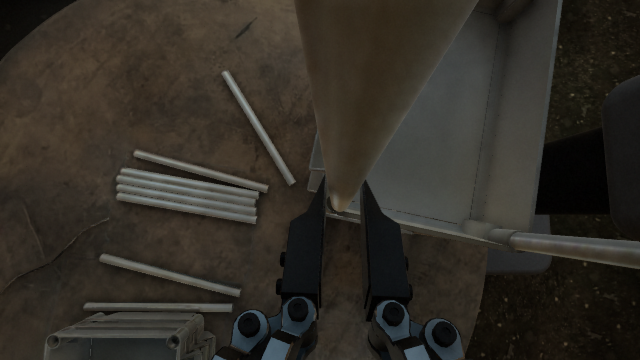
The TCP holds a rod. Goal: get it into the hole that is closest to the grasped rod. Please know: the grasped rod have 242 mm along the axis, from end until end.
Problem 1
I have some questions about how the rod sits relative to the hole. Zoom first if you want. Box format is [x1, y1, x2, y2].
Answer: [300, 150, 400, 250]
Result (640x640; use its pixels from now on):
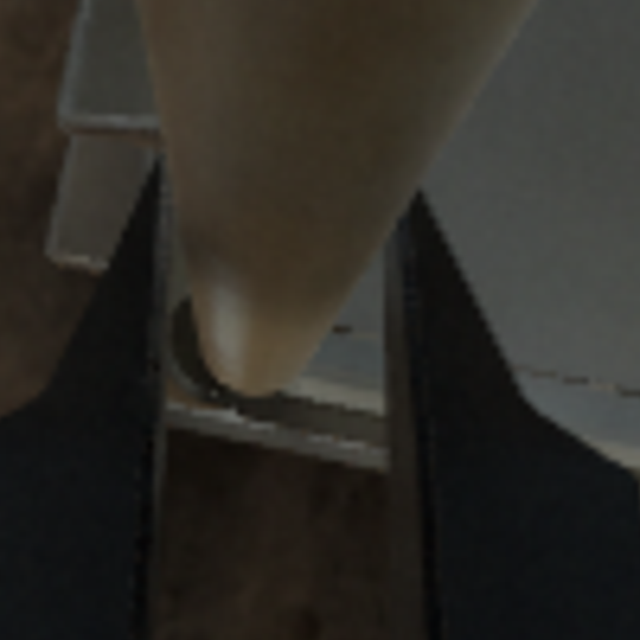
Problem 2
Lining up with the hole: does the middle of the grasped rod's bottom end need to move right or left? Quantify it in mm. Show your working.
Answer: Leading end at [256, 337], hole at [228, 335]
Gap along the axis ≈ 2.0 mm
Pushed straight in, it lands at [255, 338]
Its miss has a component of 26.0 px right
Scale that way ≈ 7.95 px/mm
Offset = 26.0 / 7.95 = 3.3 mm
Answer: 3.3 mm left
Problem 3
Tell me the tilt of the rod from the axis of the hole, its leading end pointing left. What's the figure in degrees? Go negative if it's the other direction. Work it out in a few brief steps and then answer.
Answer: Leading end at [256, 337]
50 mm back along its center line: [263, 300]
If it were straight, that would be at [310, 317]
The difference has a component of 46.6 px left
At about 9.91 px/mm, that's 46.6 / 9.91 = 4.7 mm
Its tail end leans asin(4.7 / 50) = 5° that way, so its leading end points right
Answer: -5
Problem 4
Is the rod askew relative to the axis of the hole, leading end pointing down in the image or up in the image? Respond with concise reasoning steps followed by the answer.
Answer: Leading end at [256, 337]
50 mm back along its center line: [263, 300]
If it were straight, that would be at [310, 317]
The difference has a component of 17.2 px up in the image
At about 9.96 px/mm, that's 17.2 / 9.96 = 1.7 mm
Its tail end leans asin(1.7 / 50) = 2° that way, so its leading end points down in the image
Answer: down
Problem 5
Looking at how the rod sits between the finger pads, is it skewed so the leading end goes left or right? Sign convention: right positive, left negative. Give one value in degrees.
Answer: 0
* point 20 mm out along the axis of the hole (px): [245, 327]
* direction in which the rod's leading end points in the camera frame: [0.05, 0.14, 0.99]
